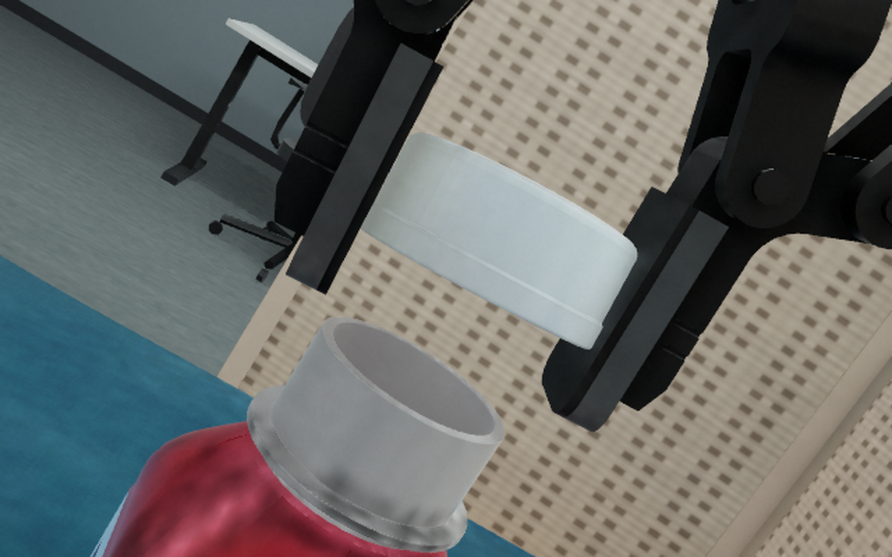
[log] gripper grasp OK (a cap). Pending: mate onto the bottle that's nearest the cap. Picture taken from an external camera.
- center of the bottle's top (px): (415, 375)
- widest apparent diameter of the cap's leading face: 263 px
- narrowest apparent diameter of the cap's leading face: 10 px
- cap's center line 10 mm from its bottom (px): (504, 230)
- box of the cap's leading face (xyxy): [358, 226, 590, 350]
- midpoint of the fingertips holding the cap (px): (458, 308)
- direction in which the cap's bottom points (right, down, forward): [-0.47, 0.88, 0.04]
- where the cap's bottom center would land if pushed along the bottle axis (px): (416, 376)
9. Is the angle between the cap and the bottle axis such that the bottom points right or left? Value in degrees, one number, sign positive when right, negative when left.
+5
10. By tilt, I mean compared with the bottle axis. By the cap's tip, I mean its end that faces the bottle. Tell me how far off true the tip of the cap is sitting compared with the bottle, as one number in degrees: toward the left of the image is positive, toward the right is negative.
-5°
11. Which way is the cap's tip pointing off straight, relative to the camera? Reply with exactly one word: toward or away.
toward
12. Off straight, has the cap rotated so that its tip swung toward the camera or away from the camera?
Toward the camera
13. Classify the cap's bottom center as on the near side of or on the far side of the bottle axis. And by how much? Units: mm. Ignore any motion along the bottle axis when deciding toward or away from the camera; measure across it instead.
near side, 0.4 mm
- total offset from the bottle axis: 0.4 mm
